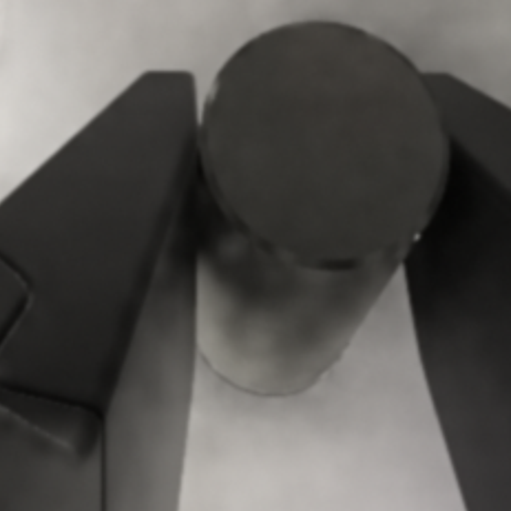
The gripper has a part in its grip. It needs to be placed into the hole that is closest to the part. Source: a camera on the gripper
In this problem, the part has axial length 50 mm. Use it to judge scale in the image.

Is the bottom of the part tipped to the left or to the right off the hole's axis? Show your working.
Bottom at x=269, y=298
30 mm back along its center line: x=297, y=216
If it were straight, that would be at x=277, y=287
The difference has a component of 22.9 px to the right
At about 13.27 px/mm, that's 22.9 / 13.27 = 1.7 mm
Its top leans asin(1.7 / 30) = 3° that way, so its bottom points to the left
Answer: left
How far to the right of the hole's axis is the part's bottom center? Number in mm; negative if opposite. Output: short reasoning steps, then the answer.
Bottom at x=269, y=298, hole at x=271, y=299
Gap along the axis ≈ 6.0 mm
Pushed straight in, it lands at x=268, y=300
Its miss has a component of 2.2 px to the left
Scale that way ≈ 10.08 px/mm
Offset = 2.2 / 10.08 = 0.2 mm
Answer: -0.2
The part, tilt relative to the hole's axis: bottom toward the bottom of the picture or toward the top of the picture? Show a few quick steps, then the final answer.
Bottom at x=269, y=298
30 mm back along its center line: x=297, y=216
If it were straight, that would be at x=277, y=287
The difference has a component of 71.3 px toward the top of the picture
At about 14.19 px/mm, that's 71.3 / 14.19 = 5.0 mm
Its top leans asin(5.0 / 30) = 10° that way, so its bottom points toward the bottom of the picture
Answer: down
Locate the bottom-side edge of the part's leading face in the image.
x=273, y=392
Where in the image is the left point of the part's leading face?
x=185, y=297
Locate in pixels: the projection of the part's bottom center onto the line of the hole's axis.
x=272, y=298
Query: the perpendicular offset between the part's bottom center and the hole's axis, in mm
0.2 mm
